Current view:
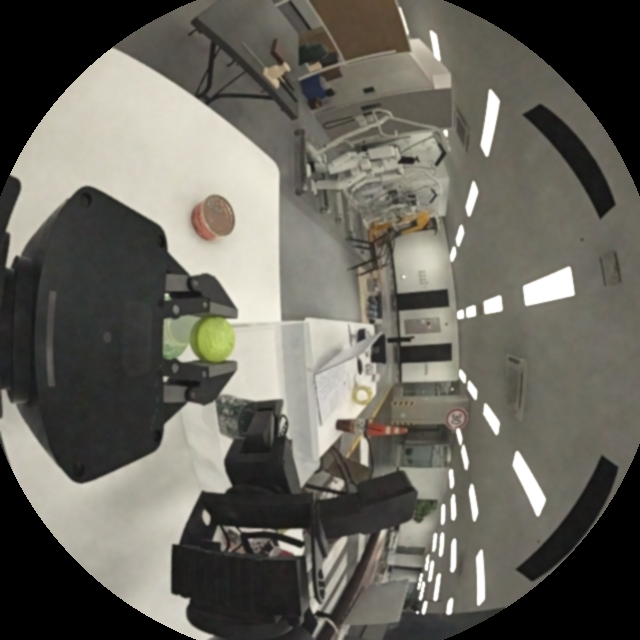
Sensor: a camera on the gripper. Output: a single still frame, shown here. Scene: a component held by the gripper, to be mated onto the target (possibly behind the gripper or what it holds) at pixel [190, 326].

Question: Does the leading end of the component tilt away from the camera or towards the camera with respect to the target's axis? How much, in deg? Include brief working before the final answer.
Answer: If it were straight, the component would be seen about 39° from end-on
It's seen about 26° from end-on
Its back end leans 39 - 26 = 13° towards the camera, so its leading end points away from the camera
Final answer: 13° away
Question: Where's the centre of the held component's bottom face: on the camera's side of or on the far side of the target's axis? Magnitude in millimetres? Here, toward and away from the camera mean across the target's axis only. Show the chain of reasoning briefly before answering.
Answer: Leading end at [209, 339], target at [190, 326]
Gap along the axis ≈ 26.7 mm
Pushed straight on, it lands at [188, 339]
Its miss has a component of 2.7 px towards the camera
Scale that way ≈ 1.04 px/mm
Offset = 2.7 / 1.04 = 2.6 mm
Final answer: 2.6 mm to the camera's side
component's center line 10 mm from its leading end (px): [216, 339]
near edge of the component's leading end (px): [189, 340]
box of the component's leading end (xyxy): [189, 316, 228, 361]
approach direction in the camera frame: [-0.91, 0.07, 0.41]
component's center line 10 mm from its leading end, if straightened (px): [218, 339]
